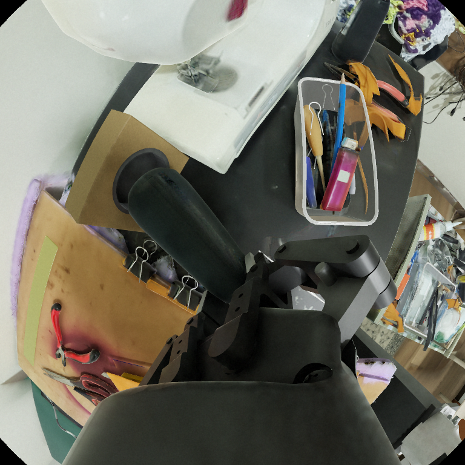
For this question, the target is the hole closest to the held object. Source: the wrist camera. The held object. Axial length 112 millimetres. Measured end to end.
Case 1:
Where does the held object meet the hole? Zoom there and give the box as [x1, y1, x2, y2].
[100, 80, 370, 350]
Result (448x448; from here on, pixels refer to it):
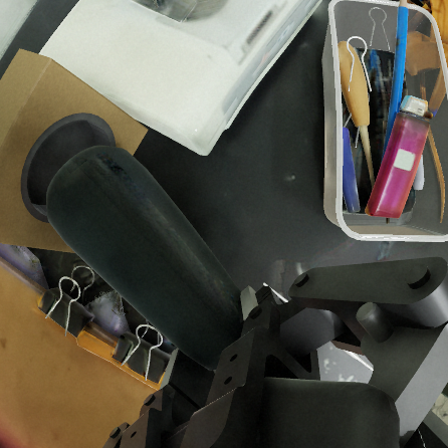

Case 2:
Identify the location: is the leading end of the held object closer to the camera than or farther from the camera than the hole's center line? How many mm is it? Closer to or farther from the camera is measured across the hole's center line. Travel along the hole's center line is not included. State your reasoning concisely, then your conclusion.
Leading end at [79, 176], hole at [71, 170]
Gap along the axis ≈ 6.9 mm
Pushed straight in, it lands at [71, 170]
Its miss has a component of 0.1 px closer to the camera
Scale that way ≈ 1.38 px/mm
Offset = 0.1 / 1.38 = 0.1 mm
Answer: closer, 0.1 mm

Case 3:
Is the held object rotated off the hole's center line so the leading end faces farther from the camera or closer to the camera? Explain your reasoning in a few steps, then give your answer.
If it were straight, the held object would be seen about 46° from end-on
It's seen about 62° from end-on
Its back end leans 62 - 46 = 16° farther from the camera, so its leading end points closer to the camera
Answer: closer

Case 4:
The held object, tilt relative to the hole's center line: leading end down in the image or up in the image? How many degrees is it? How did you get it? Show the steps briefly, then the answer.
Leading end at [79, 176]
50 mm back along its center line: [144, 249]
If it were straight, that would be at [150, 224]
The difference has a component of 25.4 px down in the image
At about 2.29 px/mm, that's 25.4 / 2.29 = 11.1 mm
Its back end leans asin(11.1 / 50) = 13° that way, so its leading end points up in the image
Answer: up, 13°

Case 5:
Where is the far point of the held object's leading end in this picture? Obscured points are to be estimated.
[95, 184]

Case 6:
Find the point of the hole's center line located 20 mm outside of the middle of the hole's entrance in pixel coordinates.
[95, 186]

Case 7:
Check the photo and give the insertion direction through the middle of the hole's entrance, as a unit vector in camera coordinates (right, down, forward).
[-0.80, -0.51, 0.32]

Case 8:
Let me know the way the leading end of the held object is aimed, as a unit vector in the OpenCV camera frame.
[-0.69, -0.72, 0.05]

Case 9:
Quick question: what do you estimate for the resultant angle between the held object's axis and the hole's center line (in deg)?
20°

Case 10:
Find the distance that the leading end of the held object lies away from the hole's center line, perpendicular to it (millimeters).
0.4 mm
